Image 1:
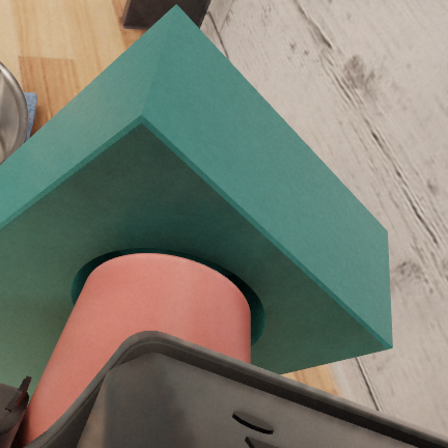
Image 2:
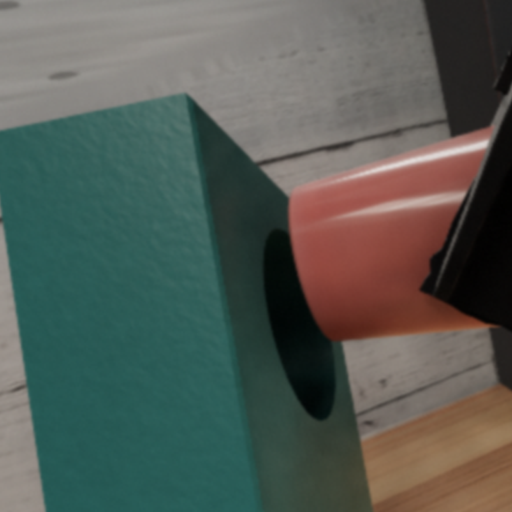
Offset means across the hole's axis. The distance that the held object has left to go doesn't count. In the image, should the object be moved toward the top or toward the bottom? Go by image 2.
Bottom

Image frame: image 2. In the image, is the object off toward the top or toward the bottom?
Top

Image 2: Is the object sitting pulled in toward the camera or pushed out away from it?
Pulled in toward the camera, 5.8 mm.

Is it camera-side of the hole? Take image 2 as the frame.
Yes.
